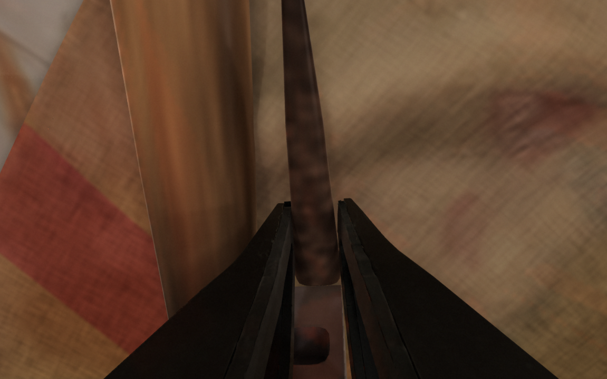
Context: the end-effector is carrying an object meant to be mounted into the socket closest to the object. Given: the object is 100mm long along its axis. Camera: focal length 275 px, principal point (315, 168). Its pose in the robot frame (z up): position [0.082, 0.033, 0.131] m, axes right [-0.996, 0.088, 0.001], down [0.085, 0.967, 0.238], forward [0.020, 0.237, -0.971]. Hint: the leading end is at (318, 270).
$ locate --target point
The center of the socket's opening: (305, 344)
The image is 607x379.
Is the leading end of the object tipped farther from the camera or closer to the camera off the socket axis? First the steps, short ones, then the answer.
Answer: If it were straight, the object would be seen about 56° from end-on
It's seen about 48° from end-on
Its tail end leans 56 - 48 = 8° closer to the camera, so its leading end points farther from the camera
=> farther
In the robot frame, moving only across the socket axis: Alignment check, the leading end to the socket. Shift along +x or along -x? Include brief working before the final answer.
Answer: Move right ≈ -7.9 mm, along [-1.00, 0.00, -0.09]
Move farther from the camera ≈ 2.0 mm, along [0.09, 0.00, -1.00]
x: -7.9 × -1.0 + 2.0 × 0.09 = 8.1 mm
=> +x
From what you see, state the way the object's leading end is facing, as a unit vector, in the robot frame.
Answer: [0.01, 0.99, -0.14]
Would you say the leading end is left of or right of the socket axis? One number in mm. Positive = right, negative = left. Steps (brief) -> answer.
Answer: Leading end at (318, 270), socket at (305, 344)
Gap along the axis ≈ 33.9 mm
Pushed straight in, it lands at (325, 345)
Its miss has a component of 19.8 px right
Scale that way ≈ 2.51 px/mm
Offset = 19.8 / 2.51 = 7.9 mm
=> 7.9
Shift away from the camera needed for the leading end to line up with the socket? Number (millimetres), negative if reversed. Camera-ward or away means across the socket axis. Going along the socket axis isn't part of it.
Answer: 2.0
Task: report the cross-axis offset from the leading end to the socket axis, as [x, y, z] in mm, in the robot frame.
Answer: [8.0, 0.0, -1.3]
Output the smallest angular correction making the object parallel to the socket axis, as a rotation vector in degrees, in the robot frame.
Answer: [8, 0, 0]
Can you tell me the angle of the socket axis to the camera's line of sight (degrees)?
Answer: 44
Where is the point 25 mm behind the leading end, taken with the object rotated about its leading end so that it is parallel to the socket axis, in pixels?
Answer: (312, 207)
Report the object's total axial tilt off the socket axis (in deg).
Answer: 8
